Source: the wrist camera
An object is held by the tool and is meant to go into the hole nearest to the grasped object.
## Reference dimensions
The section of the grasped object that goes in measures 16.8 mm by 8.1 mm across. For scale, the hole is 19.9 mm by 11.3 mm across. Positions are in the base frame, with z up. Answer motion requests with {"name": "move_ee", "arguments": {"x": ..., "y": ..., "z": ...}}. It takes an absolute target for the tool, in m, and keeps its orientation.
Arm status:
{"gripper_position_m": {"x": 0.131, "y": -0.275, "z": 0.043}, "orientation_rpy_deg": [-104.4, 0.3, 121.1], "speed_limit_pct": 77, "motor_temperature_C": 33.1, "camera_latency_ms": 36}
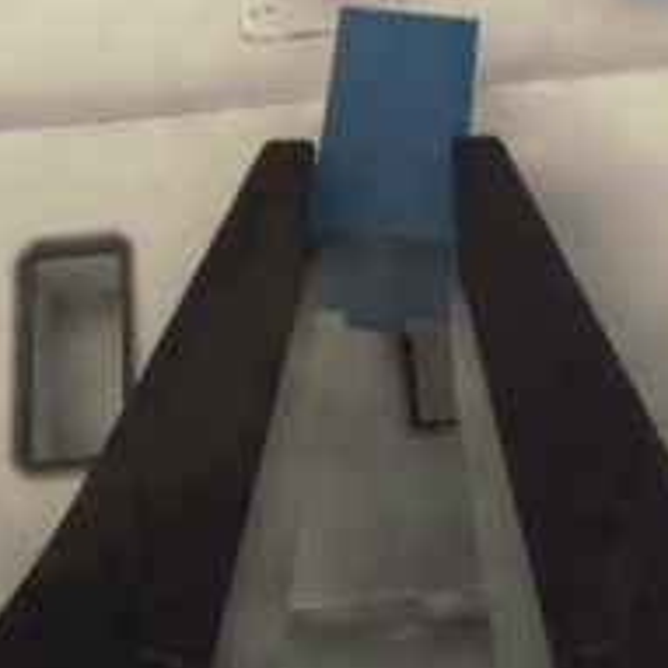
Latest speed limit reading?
77%

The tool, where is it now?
{"x": 0.131, "y": -0.275, "z": 0.043}

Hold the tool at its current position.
{"name": "move_ee", "arguments": {"x": 0.131, "y": -0.275, "z": 0.043}}
